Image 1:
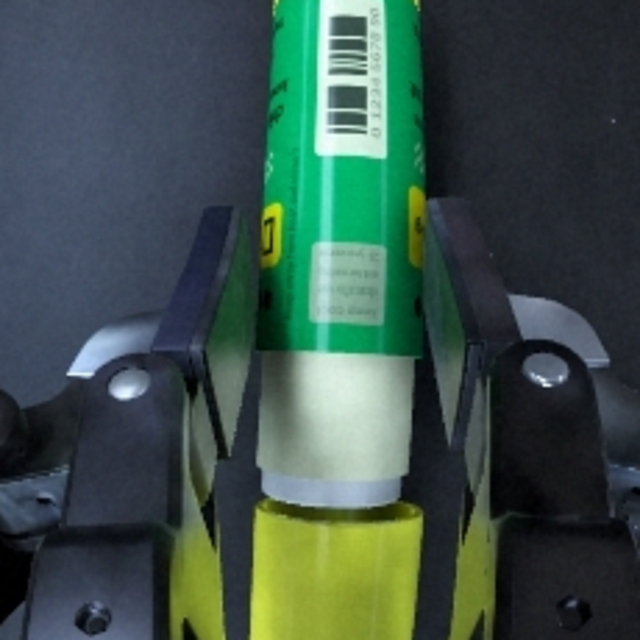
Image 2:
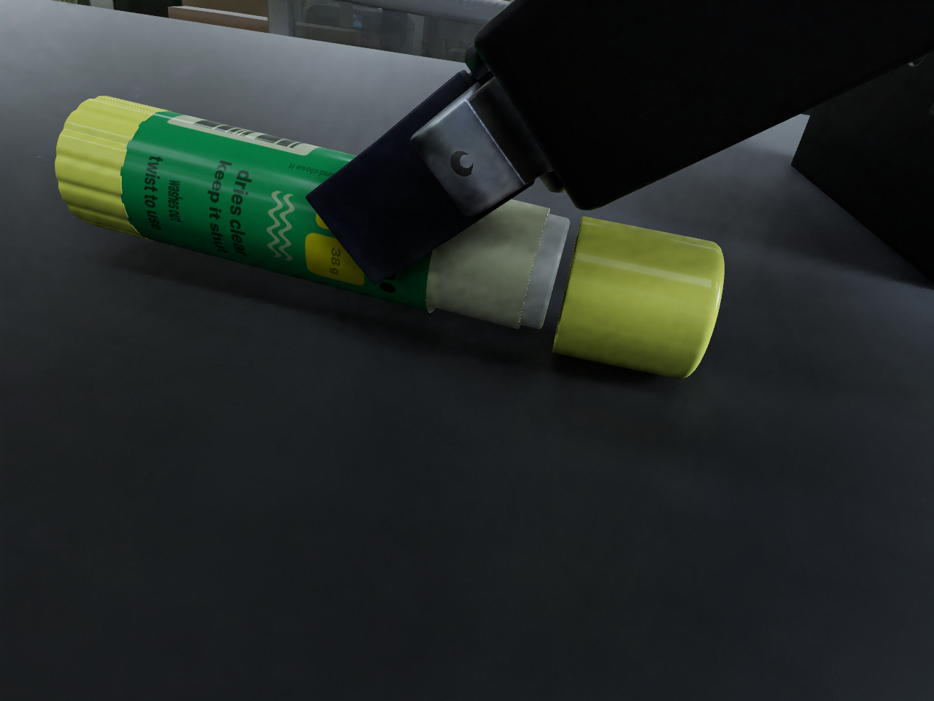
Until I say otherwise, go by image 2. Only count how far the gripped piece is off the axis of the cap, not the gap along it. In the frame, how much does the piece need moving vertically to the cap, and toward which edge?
1.7 mm, toward the bottom edge

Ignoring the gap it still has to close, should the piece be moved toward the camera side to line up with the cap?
No

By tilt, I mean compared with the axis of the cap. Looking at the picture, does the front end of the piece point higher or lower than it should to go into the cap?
lower

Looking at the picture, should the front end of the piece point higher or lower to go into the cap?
higher
